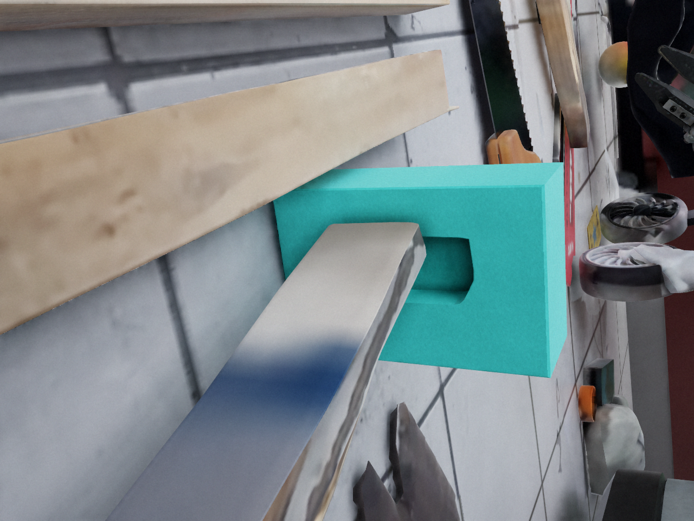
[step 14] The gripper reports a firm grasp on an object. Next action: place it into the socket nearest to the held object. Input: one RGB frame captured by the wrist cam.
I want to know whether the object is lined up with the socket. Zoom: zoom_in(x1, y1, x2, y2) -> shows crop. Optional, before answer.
zoom_in(60, 60, 490, 490)
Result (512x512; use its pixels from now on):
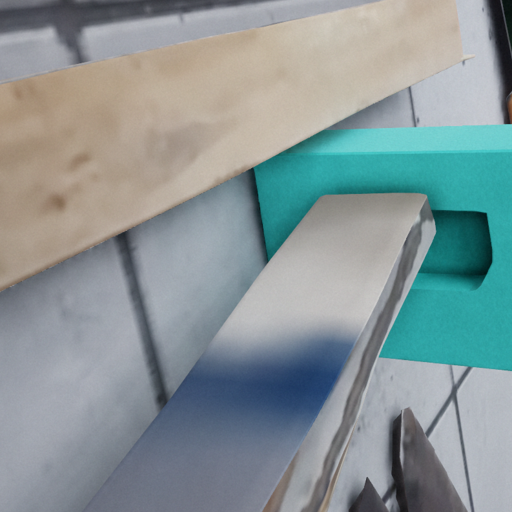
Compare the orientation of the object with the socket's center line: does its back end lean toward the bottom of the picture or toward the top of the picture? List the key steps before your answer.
Leading end at [378, 223]
50 mm back along its center line: [315, 339]
If it were straight, that would be at [293, 290]
The difference has a component of 48.8 px toward the bottom of the picture
At about 3.89 px/mm, that's 48.8 / 3.89 = 12.5 mm
Its back end leans asin(12.5 / 50) = 14° that way, so its leading end points toward the top of the picture
=> down
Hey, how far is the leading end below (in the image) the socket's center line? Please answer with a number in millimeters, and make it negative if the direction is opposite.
-6.9
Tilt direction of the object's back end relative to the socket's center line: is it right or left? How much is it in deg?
right, 5 degrees
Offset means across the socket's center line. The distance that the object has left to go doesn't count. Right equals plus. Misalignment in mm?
-13.8 mm
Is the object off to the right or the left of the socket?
It's off to the left.
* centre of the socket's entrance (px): [428, 249]
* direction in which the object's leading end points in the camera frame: [0.33, -0.56, 0.76]
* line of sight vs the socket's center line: 28 degrees
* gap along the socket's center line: 3.8 mm
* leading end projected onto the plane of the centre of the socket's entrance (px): [383, 219]
